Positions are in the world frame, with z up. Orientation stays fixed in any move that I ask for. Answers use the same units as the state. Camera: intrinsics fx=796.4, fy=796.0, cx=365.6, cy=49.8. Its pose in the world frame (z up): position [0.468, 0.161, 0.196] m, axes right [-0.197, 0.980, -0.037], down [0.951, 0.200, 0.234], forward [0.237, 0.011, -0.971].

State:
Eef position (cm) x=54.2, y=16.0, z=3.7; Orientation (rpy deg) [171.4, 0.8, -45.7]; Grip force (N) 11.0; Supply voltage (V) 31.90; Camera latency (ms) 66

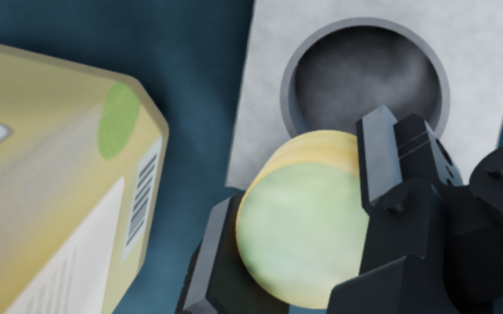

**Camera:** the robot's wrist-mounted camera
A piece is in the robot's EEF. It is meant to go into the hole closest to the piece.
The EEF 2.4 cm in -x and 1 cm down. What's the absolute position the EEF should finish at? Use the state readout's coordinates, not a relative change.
x=51.8, y=16.0, z=2.7
